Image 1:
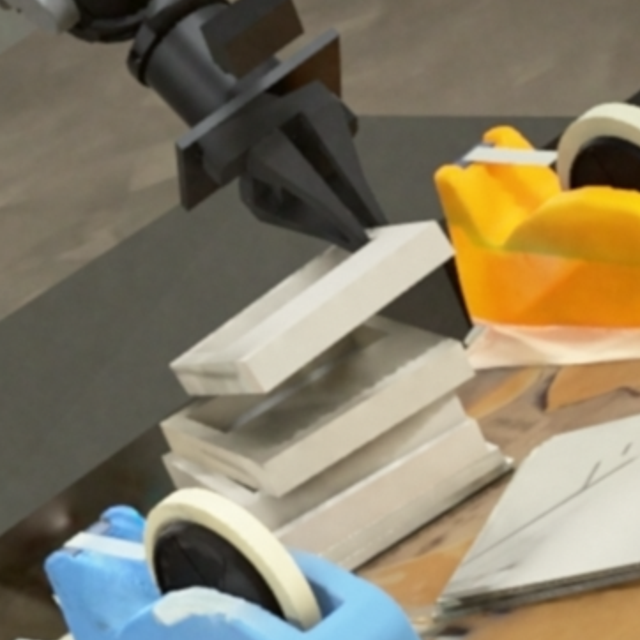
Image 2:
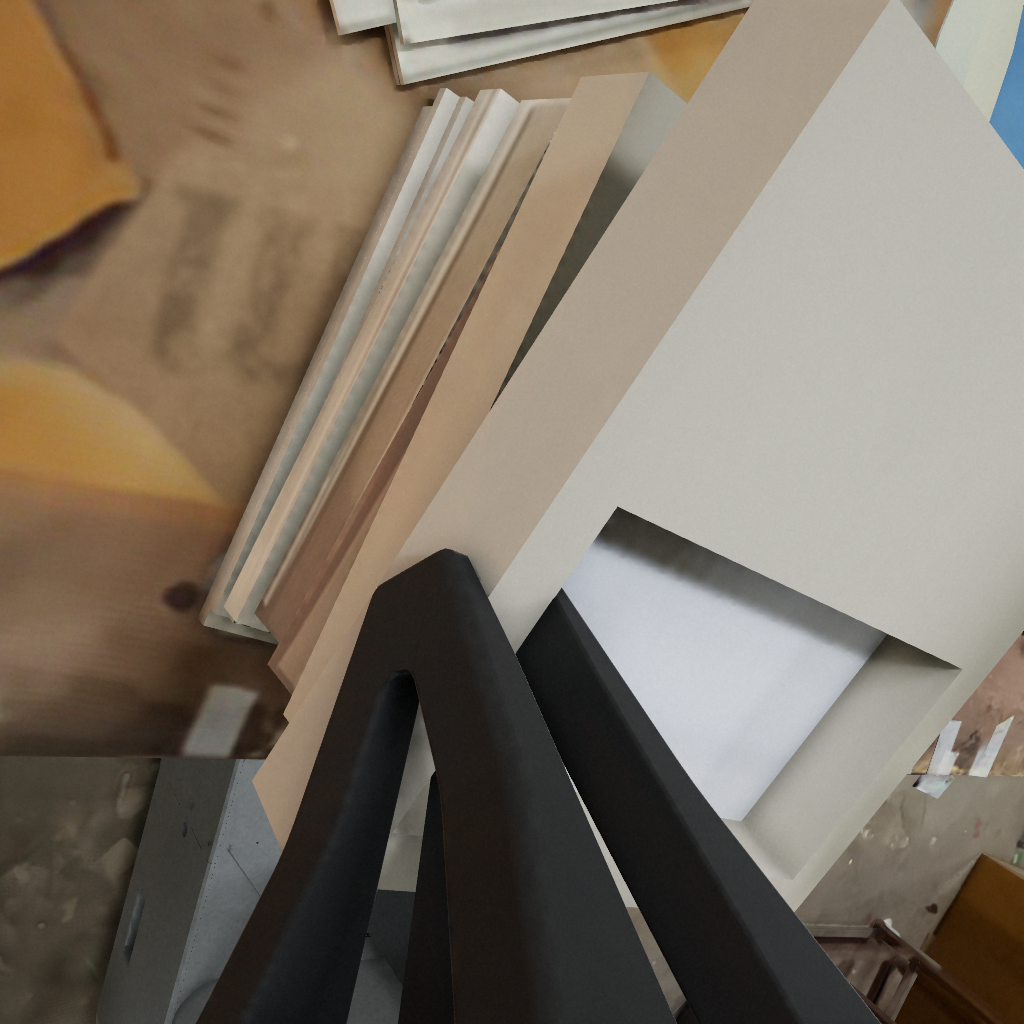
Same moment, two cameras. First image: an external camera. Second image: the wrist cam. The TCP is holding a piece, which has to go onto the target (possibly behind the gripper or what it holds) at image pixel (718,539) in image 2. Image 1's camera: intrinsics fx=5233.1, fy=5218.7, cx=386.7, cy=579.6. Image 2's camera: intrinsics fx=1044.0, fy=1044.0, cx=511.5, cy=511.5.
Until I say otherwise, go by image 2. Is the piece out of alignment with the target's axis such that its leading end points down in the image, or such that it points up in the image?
up
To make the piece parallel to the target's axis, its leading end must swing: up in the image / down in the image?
down
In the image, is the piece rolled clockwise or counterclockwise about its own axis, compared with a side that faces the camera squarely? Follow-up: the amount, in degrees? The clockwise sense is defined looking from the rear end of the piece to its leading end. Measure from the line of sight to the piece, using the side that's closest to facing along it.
counterclockwise, 8°
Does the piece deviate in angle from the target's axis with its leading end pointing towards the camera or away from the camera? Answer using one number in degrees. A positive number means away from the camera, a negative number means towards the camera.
-5
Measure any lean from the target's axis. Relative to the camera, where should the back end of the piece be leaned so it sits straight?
Toward the camera
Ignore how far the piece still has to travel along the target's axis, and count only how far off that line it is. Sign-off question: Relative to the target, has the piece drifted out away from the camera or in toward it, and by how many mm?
In toward the camera, 18.3 mm
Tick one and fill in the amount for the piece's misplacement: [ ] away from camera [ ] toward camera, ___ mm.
Toward camera, 18.3 mm
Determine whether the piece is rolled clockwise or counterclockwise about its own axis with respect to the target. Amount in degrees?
clockwise, 1°
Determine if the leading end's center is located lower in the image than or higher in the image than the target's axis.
higher
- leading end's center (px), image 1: (320, 325)
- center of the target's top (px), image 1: (308, 383)
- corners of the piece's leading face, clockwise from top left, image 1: (189, 395), (372, 261), (455, 252), (266, 392)
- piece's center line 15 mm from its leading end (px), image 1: (304, 300)
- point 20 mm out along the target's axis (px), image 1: (291, 348)
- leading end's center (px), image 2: (745, 543)
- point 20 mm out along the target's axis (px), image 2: (794, 575)
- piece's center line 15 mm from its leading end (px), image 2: (808, 594)
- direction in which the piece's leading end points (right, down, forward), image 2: [-0.47, -0.50, 0.72]
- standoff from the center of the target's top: 23.1 mm
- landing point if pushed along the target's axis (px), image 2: (657, 502)
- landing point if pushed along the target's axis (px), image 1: (339, 365)
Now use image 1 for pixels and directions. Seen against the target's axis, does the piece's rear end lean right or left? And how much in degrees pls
left, 9°
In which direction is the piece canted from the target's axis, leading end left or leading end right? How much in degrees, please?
right, 9°
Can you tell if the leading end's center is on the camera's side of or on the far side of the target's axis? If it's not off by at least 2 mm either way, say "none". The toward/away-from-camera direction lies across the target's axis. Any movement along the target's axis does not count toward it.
far side
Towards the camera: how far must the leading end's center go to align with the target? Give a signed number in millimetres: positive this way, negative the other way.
4.9
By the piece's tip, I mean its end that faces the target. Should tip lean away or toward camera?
away
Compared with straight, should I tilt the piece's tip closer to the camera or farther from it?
Farther from the camera.
